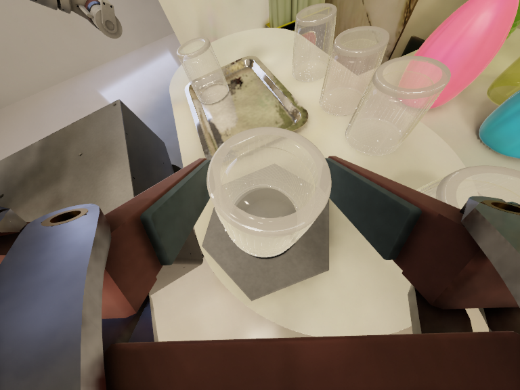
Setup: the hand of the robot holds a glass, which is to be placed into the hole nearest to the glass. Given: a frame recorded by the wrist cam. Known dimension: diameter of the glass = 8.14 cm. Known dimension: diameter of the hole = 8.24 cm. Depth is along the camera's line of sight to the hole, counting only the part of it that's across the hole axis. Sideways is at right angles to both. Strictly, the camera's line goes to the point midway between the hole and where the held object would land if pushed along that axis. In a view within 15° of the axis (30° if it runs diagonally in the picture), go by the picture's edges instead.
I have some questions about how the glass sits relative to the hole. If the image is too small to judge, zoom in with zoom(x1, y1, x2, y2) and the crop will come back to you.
zoom(180, 150, 350, 320)
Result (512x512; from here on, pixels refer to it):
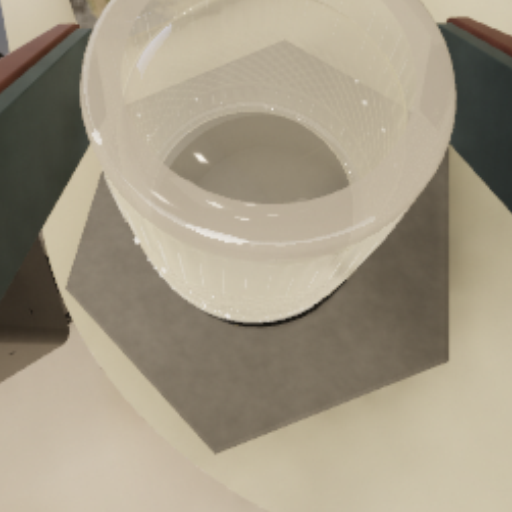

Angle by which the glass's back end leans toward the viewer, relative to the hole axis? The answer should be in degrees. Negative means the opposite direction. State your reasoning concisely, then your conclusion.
Bottom at (252, 202)
50 mm back along its center line: (257, 150)
If it were straight, that would be at (222, 150)
The difference has a component of 16.8 px toward the viewer
At about 3.4 px/mm, that's 16.8 / 3.4 = 4.9 mm
Its back end leans asin(4.9 / 50) = 6° that way, so its bottom points away from the viewer
=> 6

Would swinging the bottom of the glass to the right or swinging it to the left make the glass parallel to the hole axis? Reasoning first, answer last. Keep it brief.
Bottom at (252, 202)
50 mm back along its center line: (257, 150)
If it were straight, that would be at (222, 150)
The difference has a component of 30.6 px to the right
At about 3.75 px/mm, that's 30.6 / 3.75 = 8.2 mm
Its back end leans asin(8.2 / 50) = 9° that way, so its bottom points to the left
=> Right

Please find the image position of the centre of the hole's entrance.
(255, 210)

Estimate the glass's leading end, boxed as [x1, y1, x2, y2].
[139, 104, 363, 322]

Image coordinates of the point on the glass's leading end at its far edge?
(203, 114)

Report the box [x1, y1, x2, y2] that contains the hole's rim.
[153, 115, 367, 326]

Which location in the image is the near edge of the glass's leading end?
(310, 308)

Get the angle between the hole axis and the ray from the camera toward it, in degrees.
18

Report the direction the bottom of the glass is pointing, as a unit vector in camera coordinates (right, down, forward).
[-0.01, 0.41, 0.91]

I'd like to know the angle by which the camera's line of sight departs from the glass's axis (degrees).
16

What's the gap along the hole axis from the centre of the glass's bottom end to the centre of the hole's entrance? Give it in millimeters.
Can't tell exactly at this size: probably 6 to 25 mm. A closer look would settle it.

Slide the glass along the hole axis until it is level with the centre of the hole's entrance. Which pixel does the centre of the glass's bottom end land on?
(256, 209)
